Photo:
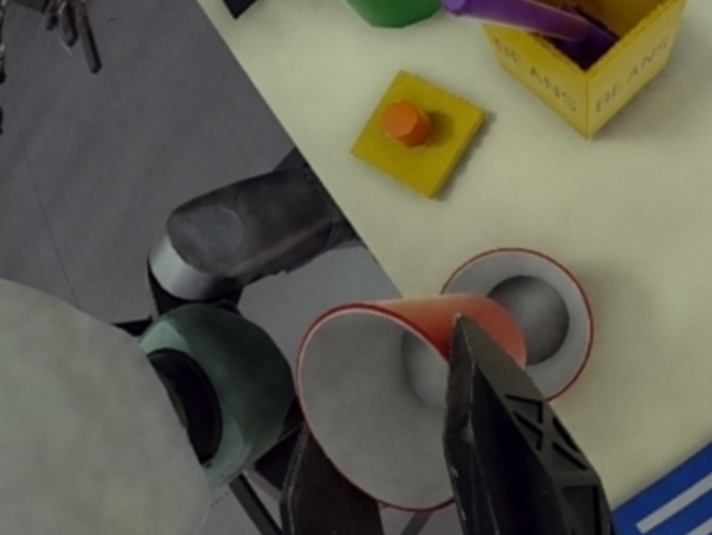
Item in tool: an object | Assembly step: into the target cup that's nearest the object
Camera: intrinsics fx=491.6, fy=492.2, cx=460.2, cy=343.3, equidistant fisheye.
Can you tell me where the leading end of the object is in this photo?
[473, 347]

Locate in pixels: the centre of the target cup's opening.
[510, 330]

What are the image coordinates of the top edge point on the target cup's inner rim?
[511, 252]

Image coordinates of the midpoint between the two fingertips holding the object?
[385, 374]

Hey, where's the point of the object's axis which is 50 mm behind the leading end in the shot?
[377, 416]

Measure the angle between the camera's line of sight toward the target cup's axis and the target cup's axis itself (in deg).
10°

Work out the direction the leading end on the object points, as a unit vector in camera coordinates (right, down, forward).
[0.47, -0.31, 0.83]

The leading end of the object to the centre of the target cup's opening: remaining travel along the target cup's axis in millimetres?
Hard to tell when looking along the axis: about 0 to 13 mm. A look from the side would help.

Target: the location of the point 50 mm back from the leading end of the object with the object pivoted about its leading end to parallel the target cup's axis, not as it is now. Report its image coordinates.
[423, 379]

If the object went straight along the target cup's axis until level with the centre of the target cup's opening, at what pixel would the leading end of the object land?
[479, 343]

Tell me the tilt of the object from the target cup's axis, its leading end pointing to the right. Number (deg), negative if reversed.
14

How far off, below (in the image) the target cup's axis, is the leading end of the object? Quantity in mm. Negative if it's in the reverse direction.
5

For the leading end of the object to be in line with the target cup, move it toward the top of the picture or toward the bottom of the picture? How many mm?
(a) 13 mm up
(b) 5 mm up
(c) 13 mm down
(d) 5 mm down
b

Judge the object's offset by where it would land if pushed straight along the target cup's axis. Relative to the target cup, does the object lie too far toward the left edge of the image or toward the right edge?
It lies too far toward the left edge.

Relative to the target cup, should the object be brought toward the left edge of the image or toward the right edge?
It should be brought toward the right edge.

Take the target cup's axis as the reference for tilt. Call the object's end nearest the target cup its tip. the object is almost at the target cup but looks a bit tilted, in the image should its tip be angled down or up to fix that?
its tip should be angled down.
